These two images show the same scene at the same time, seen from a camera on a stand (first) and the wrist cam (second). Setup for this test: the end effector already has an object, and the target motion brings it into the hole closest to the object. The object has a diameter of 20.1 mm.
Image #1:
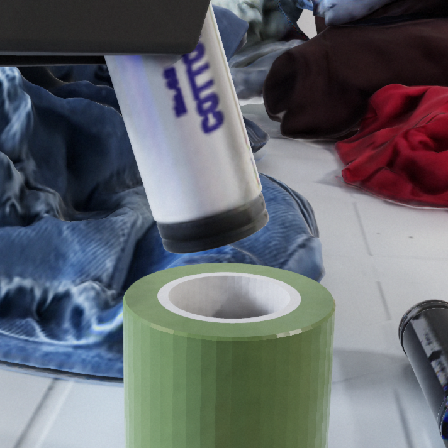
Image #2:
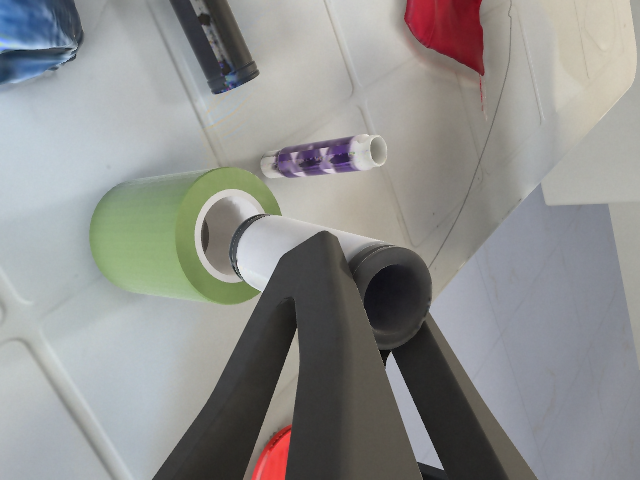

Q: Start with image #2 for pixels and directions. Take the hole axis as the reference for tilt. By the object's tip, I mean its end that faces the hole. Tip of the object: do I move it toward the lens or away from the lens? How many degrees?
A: Toward the lens, 14°

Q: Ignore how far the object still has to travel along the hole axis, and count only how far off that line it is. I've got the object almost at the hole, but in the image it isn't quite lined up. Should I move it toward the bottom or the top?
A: top

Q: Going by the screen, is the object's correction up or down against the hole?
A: The correction is up on the screen.

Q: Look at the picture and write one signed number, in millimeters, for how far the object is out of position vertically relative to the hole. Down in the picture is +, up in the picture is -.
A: +3.7 mm

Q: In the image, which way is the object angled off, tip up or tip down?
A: Tip up

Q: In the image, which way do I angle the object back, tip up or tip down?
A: Tip down
